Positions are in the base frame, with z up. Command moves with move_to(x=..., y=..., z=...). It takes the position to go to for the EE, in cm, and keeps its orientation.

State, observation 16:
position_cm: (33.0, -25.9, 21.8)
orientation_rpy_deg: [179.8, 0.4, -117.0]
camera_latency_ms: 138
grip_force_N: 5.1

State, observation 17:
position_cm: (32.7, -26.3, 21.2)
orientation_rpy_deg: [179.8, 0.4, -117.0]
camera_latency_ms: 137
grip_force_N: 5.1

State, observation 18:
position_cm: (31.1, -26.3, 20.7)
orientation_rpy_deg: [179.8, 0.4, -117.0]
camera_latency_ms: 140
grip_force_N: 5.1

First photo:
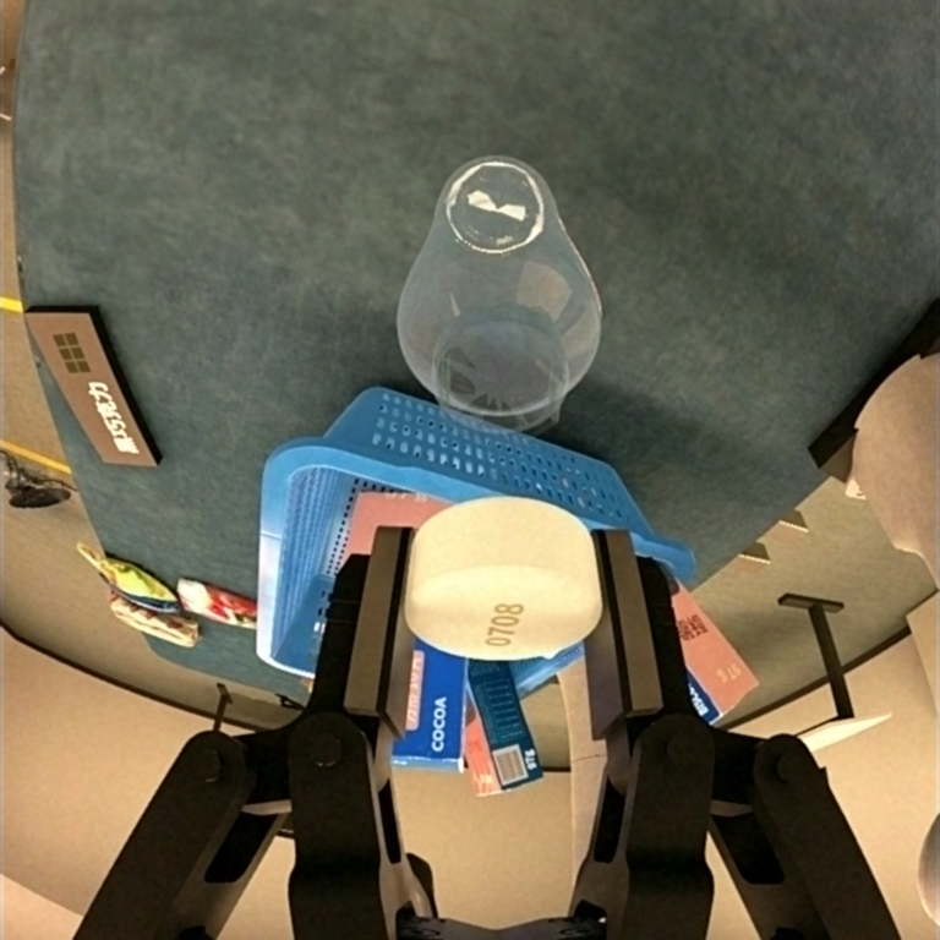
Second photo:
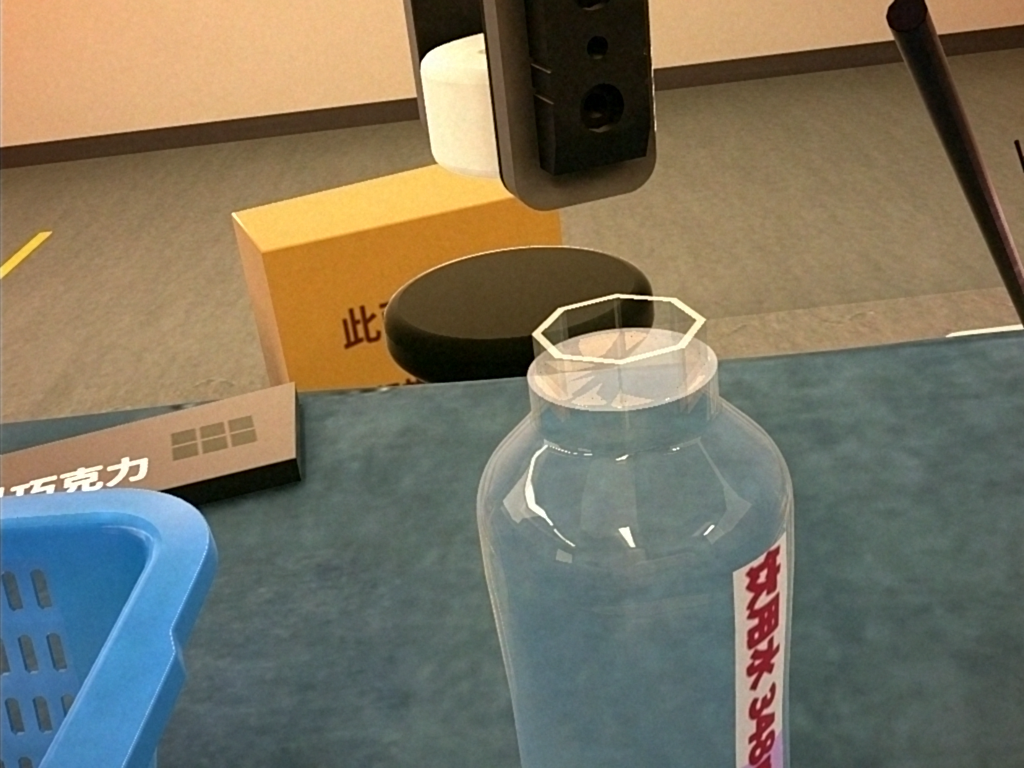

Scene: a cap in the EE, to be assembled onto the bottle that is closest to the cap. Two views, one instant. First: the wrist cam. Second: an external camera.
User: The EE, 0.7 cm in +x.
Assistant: move_to(x=31.8, y=-26.3, z=20.7)
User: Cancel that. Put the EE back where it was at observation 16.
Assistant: move_to(x=33.0, y=-25.9, z=21.8)
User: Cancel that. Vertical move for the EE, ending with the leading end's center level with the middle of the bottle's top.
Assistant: move_to(x=31.1, y=-26.3, z=17.3)
